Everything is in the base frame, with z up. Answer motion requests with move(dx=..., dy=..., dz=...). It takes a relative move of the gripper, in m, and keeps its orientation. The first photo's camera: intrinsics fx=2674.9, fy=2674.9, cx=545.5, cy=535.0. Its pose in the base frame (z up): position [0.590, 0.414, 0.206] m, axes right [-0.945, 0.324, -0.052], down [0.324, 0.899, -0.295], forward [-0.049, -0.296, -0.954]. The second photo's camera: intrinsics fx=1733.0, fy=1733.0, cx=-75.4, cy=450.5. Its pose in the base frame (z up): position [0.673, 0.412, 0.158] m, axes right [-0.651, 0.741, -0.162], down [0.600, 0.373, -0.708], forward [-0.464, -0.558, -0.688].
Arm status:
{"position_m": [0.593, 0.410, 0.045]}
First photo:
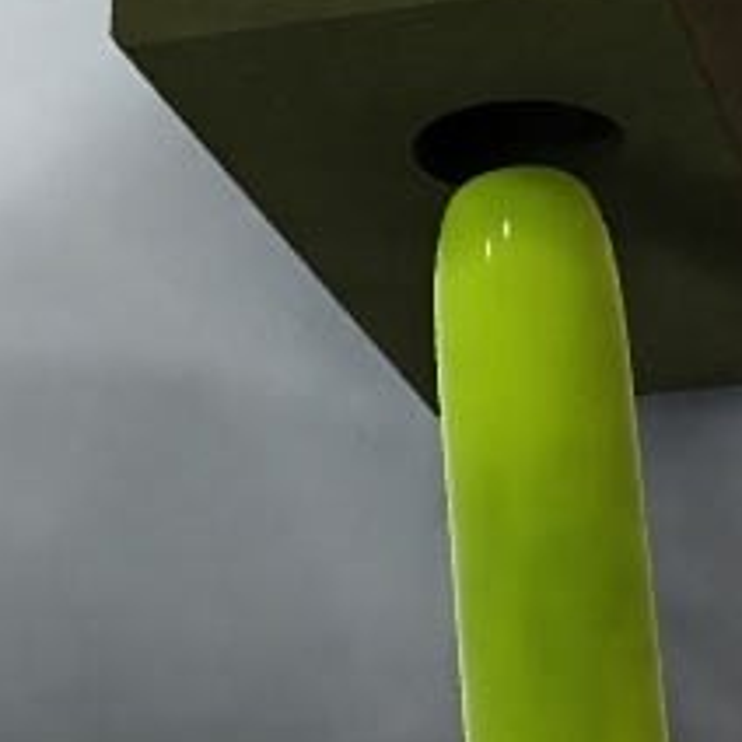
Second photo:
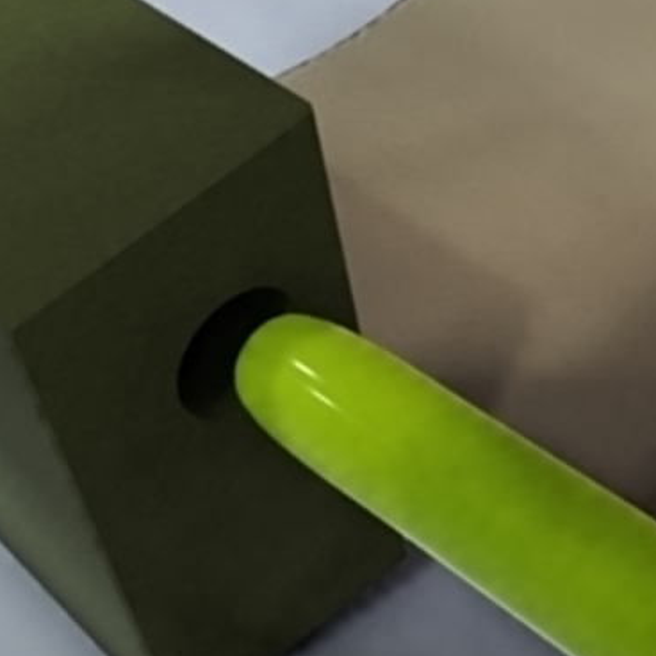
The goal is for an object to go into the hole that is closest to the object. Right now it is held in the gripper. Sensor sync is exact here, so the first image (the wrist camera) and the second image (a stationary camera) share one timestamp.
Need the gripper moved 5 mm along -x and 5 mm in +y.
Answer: move(dx=-0.005, dy=0.005, dz=0.000)
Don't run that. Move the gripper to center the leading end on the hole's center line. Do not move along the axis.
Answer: move(dx=0.000, dy=0.000, dz=-0.003)
